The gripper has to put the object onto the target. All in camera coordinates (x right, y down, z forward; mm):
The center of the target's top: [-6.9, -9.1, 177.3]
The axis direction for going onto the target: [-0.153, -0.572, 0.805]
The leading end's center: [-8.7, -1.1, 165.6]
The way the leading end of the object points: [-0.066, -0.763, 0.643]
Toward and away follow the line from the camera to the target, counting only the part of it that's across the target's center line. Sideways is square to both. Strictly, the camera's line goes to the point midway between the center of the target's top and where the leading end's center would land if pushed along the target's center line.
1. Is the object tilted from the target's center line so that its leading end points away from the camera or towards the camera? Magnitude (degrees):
14° towards
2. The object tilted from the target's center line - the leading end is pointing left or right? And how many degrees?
7° right
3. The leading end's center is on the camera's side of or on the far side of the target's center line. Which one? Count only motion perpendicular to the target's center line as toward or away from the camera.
Camera's side
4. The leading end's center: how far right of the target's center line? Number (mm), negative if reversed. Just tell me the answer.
-3.8
